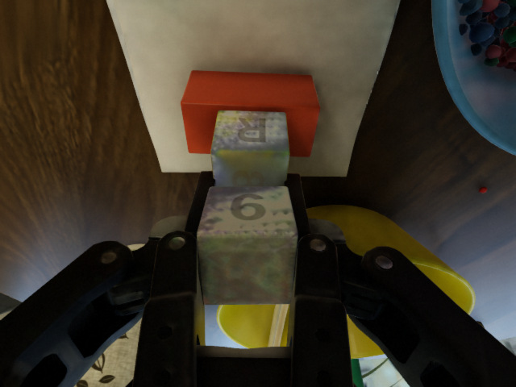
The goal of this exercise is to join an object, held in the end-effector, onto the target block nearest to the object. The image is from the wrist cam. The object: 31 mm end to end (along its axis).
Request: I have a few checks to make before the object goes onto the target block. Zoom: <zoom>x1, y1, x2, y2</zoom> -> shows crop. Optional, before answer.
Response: <zoom>130, 130, 350, 350</zoom>
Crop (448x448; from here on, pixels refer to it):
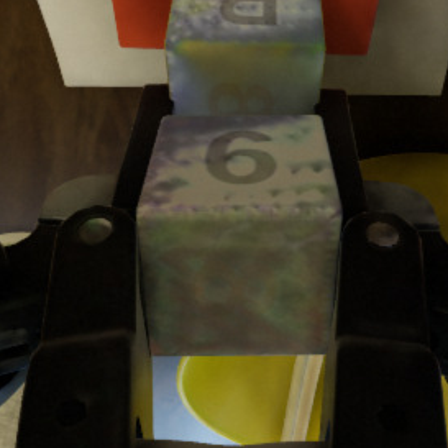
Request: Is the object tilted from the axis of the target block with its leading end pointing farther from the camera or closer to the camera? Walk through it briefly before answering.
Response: If it were straight, the object would be seen about 51° from end-on
It's seen about 33° from end-on
Its back end leans 51 - 33 = 18° closer to the camera, so its leading end points farther from the camera
Final answer: farther
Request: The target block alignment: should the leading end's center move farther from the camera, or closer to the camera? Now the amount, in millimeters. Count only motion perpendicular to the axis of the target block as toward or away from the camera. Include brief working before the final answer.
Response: Leading end at [242, 180], target block at [244, 104]
Gap along the axis ≈ 11.5 mm
Pushed straight on, it lands at [243, 137]
Its miss has a component of 32.6 px farther from the camera
Scale that way ≈ 3.48 px/mm
Offset = 32.6 / 3.48 = 9.4 mm
Final answer: 9.4 mm closer
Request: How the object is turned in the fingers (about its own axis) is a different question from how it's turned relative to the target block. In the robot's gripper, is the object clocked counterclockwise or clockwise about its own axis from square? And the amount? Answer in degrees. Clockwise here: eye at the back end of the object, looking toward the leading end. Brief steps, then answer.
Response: Across its leading end, its midline runs from [166, 180] to [317, 180]
Square in the fingers, that would run from [165, 179] to [317, 181]
So it's rolled about 1° counterclockwise
Final answer: 1° counterclockwise
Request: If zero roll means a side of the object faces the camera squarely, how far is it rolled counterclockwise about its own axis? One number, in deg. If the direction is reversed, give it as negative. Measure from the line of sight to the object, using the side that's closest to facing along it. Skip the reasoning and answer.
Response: 1
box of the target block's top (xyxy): [162, 43, 327, 155]
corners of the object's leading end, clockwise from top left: [161, 111], [322, 112], [313, 240], [170, 240]
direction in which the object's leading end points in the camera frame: [-0.01, -0.48, 0.88]
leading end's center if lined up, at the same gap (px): [243, 148]
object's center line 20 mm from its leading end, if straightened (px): [239, 270]
